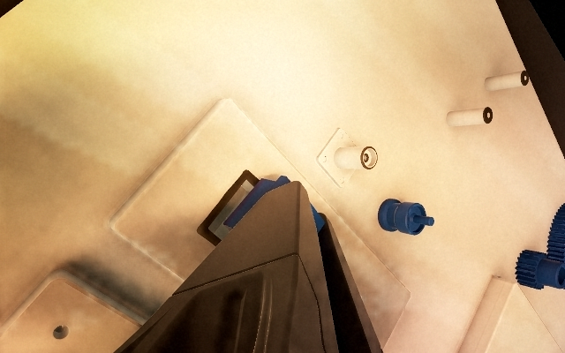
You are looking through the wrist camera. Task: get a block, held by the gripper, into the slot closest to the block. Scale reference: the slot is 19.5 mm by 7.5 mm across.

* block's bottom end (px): [249, 207]
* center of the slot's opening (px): [235, 210]
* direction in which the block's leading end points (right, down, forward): [-0.62, -0.12, 0.78]
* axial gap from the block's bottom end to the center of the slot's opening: 0.5 cm
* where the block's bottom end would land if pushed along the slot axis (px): [242, 205]
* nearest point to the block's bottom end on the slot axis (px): [242, 212]
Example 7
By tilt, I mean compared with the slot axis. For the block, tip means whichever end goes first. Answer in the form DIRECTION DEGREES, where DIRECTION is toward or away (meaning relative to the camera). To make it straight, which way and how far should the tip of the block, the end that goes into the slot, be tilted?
away 7
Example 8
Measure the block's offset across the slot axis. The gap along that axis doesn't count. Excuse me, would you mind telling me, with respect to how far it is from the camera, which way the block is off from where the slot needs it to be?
Too far from the camera
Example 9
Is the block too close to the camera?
No.
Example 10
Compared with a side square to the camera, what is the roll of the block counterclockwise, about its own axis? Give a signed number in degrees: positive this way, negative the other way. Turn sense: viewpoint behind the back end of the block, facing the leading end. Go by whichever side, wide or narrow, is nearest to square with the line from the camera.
-25
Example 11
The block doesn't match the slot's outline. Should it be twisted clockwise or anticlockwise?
anticlockwise
